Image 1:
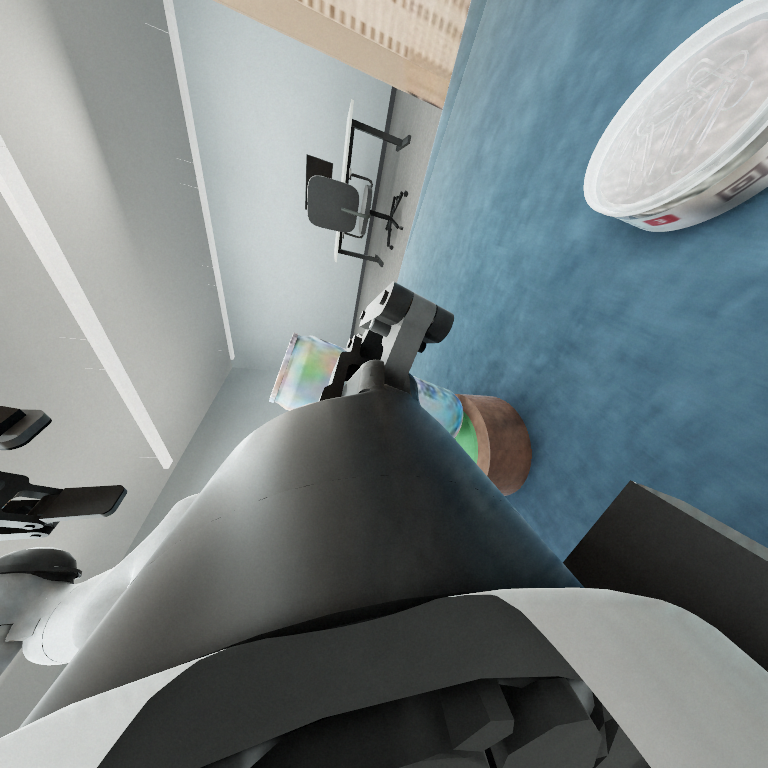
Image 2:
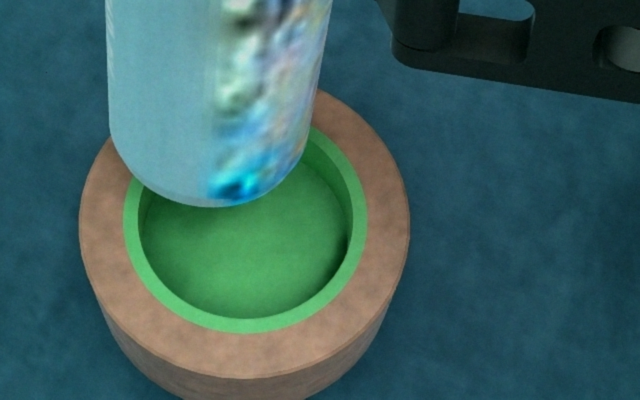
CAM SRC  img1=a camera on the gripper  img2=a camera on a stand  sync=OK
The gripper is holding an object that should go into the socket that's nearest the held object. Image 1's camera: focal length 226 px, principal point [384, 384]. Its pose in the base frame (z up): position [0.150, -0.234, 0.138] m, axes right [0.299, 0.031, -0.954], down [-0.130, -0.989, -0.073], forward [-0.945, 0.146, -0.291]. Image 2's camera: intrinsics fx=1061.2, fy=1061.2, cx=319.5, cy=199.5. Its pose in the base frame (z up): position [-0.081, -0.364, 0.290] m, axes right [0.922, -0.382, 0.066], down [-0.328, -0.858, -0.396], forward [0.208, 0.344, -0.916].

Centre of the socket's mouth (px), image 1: [452, 443]
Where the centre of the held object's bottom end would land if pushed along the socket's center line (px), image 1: [450, 419]
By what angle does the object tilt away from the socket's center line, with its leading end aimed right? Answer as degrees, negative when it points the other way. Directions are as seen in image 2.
-5
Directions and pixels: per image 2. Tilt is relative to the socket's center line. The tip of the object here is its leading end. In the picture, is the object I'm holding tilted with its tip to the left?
Yes
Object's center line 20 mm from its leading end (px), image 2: [212, 89]
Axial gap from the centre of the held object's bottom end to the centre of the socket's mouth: 8 mm
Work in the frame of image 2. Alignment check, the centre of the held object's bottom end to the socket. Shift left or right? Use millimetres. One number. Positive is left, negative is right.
-10
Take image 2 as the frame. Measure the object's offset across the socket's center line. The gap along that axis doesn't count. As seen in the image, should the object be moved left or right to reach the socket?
Right
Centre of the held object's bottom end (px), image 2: [208, 138]
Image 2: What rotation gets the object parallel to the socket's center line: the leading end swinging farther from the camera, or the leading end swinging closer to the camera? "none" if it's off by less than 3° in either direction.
Farther
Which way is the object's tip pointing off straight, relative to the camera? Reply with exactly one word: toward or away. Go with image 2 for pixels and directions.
toward
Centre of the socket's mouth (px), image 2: [246, 215]
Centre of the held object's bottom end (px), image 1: [443, 418]
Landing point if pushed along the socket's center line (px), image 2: [209, 151]
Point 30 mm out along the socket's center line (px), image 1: [423, 443]
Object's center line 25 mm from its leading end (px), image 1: [422, 412]
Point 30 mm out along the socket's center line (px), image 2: [246, 171]
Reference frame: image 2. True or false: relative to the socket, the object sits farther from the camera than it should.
True
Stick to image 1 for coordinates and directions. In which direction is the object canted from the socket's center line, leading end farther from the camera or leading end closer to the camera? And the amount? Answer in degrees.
10° farther
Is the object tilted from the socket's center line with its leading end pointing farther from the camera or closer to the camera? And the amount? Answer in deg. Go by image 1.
10° farther
